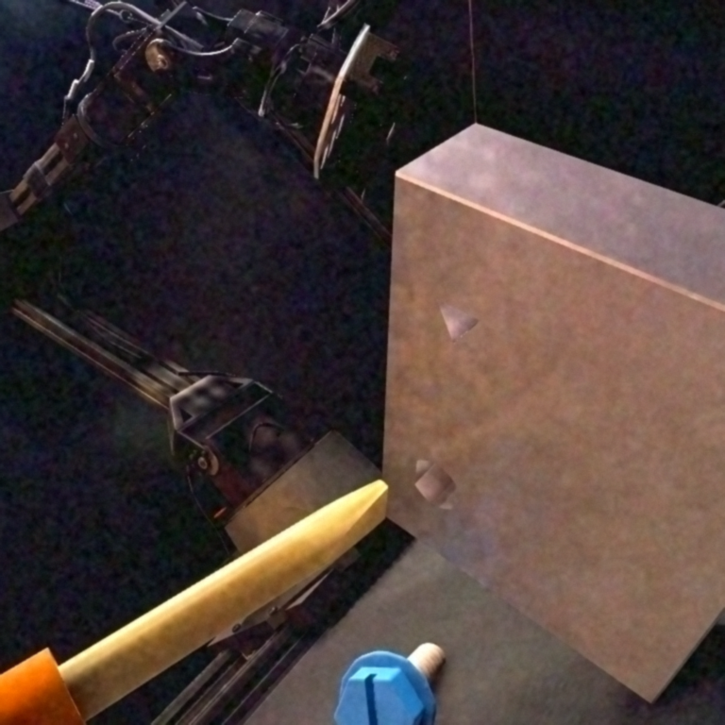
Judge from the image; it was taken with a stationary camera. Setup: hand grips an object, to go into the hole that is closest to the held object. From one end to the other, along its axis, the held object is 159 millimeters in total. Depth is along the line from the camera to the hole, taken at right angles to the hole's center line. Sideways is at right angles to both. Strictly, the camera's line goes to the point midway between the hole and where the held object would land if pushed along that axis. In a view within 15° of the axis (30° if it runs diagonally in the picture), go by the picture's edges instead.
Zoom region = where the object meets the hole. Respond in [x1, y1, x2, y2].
[260, 400, 530, 670]
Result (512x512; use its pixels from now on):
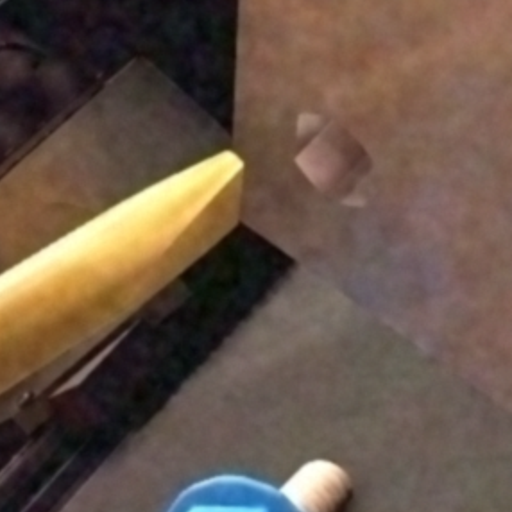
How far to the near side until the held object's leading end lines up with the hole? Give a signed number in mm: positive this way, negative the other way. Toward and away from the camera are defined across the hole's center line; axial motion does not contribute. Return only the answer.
+3.8
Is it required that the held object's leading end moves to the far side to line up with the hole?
No
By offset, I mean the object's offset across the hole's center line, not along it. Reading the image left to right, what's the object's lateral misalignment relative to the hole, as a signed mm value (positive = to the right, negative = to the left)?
-6.5 mm
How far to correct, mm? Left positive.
-6.5 mm
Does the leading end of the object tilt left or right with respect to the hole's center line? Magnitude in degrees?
12° right
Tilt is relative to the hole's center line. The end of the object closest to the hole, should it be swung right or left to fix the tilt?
It should be swung left.
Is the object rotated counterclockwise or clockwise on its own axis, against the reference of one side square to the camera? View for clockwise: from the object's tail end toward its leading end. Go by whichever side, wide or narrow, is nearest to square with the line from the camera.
Counterclockwise
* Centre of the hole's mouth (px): [332, 160]
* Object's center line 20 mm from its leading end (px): [107, 266]
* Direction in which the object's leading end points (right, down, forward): [0.78, -0.39, 0.49]
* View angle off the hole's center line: 59°
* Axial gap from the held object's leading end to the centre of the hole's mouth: 10.5 mm
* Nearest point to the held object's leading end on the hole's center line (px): [283, 213]
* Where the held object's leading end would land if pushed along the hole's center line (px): [285, 135]
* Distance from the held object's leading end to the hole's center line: 7.6 mm
